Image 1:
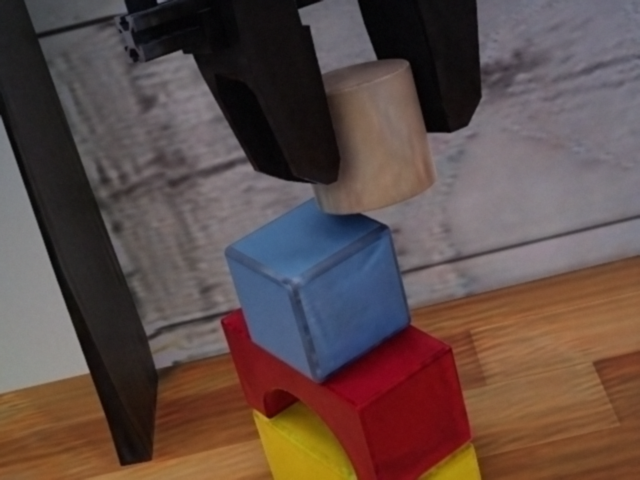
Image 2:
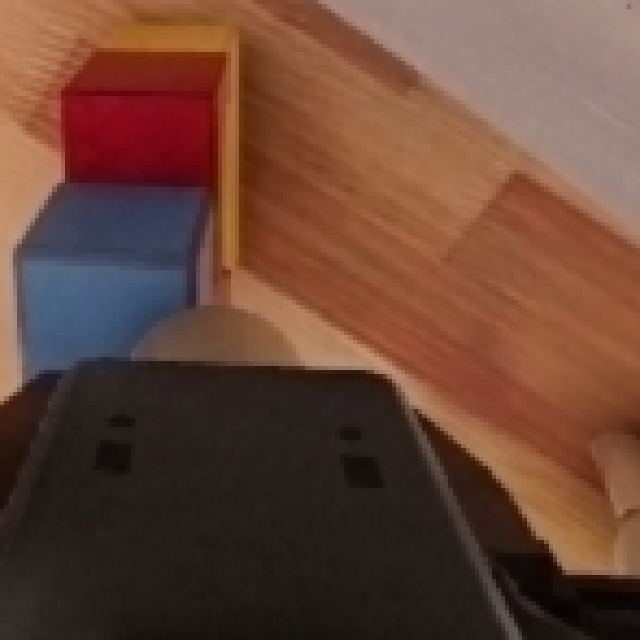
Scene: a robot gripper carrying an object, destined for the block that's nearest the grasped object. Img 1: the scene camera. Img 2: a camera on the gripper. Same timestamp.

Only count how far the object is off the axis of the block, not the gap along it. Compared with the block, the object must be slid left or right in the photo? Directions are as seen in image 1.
Left
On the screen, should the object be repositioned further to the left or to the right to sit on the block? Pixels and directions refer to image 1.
It should be repositioned further to the left.
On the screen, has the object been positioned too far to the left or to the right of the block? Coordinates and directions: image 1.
It has been positioned too far to the right.
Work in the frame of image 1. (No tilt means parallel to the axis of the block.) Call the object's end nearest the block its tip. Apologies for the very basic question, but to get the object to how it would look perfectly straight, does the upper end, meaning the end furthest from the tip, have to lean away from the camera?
No
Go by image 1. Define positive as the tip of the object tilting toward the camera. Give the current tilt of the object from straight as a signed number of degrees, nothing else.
13
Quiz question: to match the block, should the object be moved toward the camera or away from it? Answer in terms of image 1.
Toward it
